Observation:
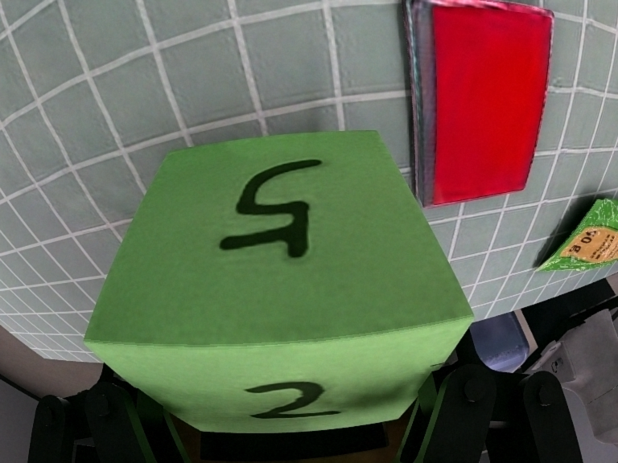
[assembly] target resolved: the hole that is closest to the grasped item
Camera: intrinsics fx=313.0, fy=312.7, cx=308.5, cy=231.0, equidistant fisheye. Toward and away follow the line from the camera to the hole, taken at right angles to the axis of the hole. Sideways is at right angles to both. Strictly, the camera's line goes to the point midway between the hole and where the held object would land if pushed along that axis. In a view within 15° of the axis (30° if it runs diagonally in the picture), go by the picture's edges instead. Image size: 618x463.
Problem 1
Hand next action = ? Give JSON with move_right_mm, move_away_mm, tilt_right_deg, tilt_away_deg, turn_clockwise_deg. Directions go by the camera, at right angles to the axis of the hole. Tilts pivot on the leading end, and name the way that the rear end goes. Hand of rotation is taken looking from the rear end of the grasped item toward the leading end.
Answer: {"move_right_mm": -8.6, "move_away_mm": -5.8, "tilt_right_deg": -5, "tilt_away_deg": 1, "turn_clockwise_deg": -1}
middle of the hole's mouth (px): (285, 373)
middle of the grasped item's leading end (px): (294, 345)
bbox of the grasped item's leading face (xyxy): [200, 270, 399, 431]
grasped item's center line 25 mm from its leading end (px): (287, 312)
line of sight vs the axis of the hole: 23°
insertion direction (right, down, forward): [0.14, 0.70, 0.69]
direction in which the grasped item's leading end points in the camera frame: [0.05, 0.73, 0.68]
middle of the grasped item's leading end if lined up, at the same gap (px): (281, 366)
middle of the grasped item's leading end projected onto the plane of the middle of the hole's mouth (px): (297, 353)
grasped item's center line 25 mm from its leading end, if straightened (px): (280, 314)
